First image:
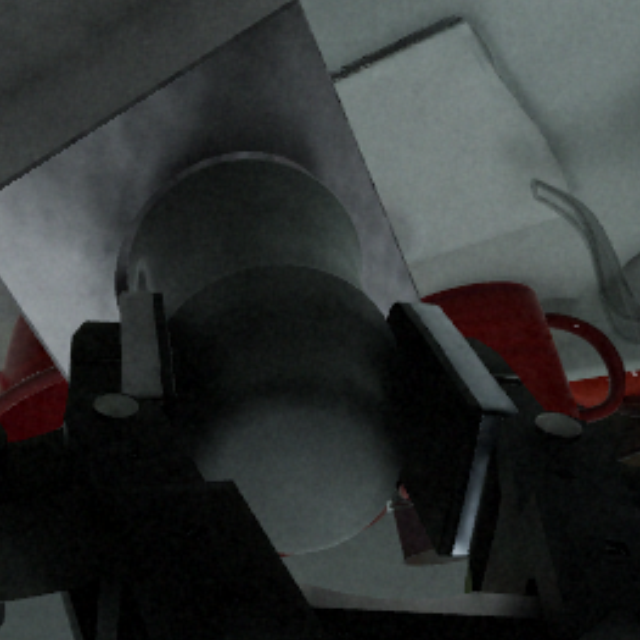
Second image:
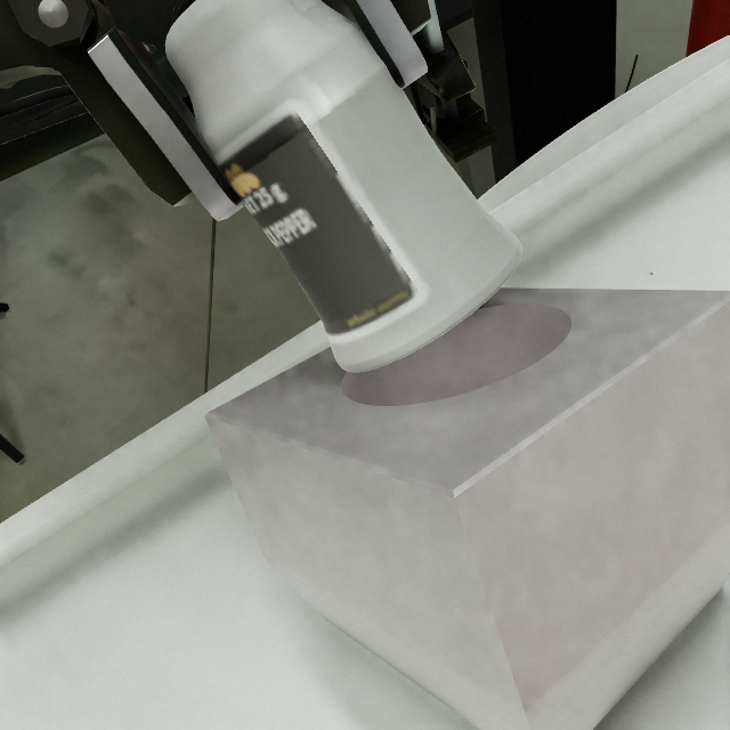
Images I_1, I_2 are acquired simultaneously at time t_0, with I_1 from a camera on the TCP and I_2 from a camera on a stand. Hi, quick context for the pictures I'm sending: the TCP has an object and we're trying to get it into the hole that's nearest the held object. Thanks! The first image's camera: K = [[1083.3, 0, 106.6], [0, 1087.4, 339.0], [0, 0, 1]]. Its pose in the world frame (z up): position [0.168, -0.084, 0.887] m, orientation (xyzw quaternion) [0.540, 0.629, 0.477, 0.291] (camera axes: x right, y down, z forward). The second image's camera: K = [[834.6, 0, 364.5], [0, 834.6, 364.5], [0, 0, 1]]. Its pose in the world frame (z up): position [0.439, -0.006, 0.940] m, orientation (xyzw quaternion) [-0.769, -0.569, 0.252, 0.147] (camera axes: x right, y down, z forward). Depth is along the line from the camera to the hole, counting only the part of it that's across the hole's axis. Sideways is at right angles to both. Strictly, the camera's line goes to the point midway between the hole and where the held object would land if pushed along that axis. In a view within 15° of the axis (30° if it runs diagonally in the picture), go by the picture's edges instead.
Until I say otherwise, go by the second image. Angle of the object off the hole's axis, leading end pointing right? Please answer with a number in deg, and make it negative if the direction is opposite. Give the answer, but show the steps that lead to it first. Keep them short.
Leading end at (430, 307)
50 mm back along its center line: (285, 94)
If it were straight, that would be at (352, 59)
The difference has a component of 74.6 px left
At about 5.35 px/mm, that's 74.6 / 5.35 = 13.9 mm
Its rear end leans asin(13.9 / 50) = 16° that way, so its leading end points right
Final answer: 16
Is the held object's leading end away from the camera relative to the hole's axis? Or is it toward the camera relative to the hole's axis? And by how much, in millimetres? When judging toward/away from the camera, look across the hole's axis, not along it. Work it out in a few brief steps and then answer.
The second image: leading end at (430, 307), hole at (453, 350)
The first image: leading end at (242, 269), hole at (230, 267)
Let g be the gap along the axis, d the offset away from the second image's camera, and s the offset to the right in the second image
s ≈ -1.8 mm
In the second image it looks 9.8 mm out along the axis: 0.95 g + 0.32 d = 9.8
In the first image it looks 1.8 mm out along the axis: 0.55 g - 0.56 d + 0.62 s = 1.8
Solving: g = 9.1 mm, d = 3.7 mm
Final answer: Away, 3.7 mm
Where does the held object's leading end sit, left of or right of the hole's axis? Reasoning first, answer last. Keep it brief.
Leading end at (430, 307), hole at (453, 350)
Gap along the axis ≈ 9.1 mm
Pushed straight in, it lands at (442, 347)
Its miss has a component of 9.0 px left
Scale that way ≈ 4.89 px/mm
Offset = 9.0 / 4.89 = 1.8 mm
Final answer: Left
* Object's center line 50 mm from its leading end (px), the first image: (278, 401)
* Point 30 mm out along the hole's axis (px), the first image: (292, 338)
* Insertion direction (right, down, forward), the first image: [-0.27, -0.47, 0.84]
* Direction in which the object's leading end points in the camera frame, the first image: [0.01, -0.45, 0.89]
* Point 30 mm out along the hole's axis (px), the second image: (409, 209)
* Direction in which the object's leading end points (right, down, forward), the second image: [0.56, 0.78, 0.27]
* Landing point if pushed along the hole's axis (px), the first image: (225, 250)
